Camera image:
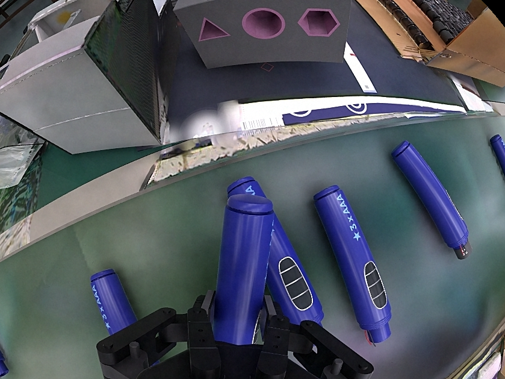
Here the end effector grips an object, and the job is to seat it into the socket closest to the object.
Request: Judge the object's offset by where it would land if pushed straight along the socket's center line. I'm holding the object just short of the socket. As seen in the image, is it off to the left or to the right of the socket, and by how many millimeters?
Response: To the left, 3 mm

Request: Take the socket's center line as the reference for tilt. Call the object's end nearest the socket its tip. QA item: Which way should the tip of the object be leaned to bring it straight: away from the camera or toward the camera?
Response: The tip should be leaned 23° away from the camera.

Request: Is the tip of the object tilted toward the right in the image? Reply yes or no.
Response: yes

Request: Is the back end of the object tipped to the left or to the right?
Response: left

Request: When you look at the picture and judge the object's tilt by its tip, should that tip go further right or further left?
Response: The tip should go further left.
